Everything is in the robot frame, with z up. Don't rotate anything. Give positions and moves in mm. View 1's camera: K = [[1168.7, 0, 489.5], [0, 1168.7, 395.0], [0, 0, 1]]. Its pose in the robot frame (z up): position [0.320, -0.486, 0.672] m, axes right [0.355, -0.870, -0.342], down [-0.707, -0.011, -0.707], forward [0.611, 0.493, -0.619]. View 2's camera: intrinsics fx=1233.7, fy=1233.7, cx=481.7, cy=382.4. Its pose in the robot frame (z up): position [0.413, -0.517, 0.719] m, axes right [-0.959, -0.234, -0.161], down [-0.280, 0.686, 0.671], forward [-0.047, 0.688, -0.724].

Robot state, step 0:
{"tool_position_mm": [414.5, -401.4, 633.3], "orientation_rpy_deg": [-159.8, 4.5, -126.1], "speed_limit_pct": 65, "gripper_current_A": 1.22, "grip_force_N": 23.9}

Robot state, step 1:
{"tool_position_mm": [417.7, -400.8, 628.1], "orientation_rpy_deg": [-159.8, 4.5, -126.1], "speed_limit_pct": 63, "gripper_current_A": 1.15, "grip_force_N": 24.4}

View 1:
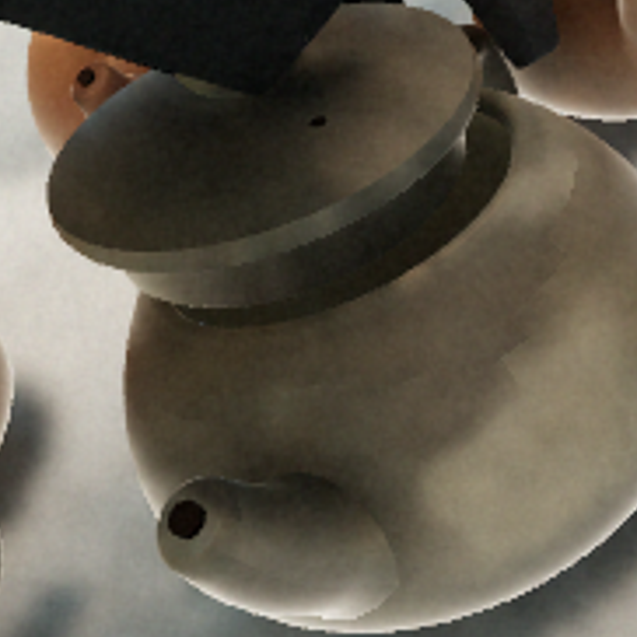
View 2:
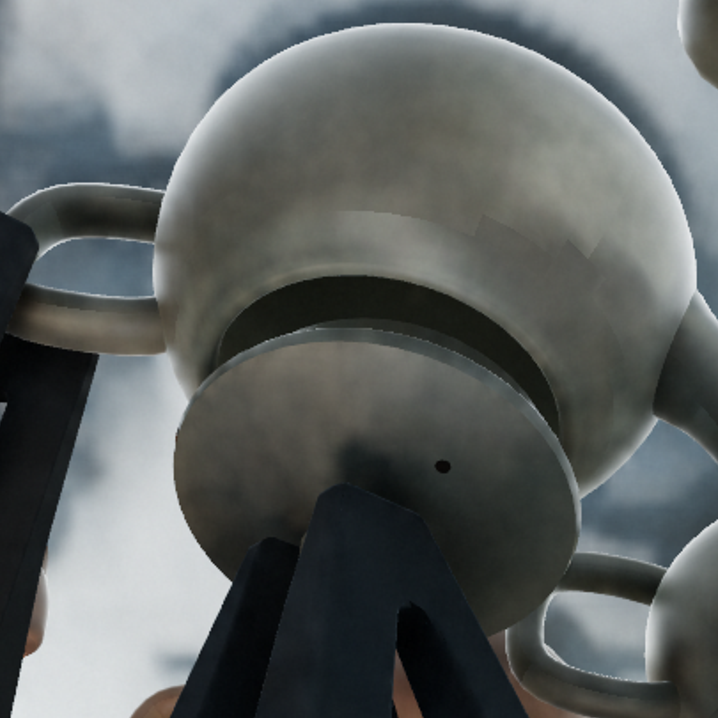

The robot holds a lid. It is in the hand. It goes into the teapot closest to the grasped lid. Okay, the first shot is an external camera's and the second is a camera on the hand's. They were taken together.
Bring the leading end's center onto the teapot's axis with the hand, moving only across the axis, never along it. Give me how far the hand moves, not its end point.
[2.1, -3.7, 0.0]
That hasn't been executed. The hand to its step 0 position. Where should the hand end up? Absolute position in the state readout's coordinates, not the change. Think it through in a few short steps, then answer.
Now at [417.7, -400.8, 628.1]
Move by [-3.2, -0.6, 5.2]
x: 417.7 - 3.2 = 414.5
y: -400.8 - 0.6 = -401.4
z: 628.1 + 5.2 = 633.3
Answer: [414.5, -401.4, 633.3]
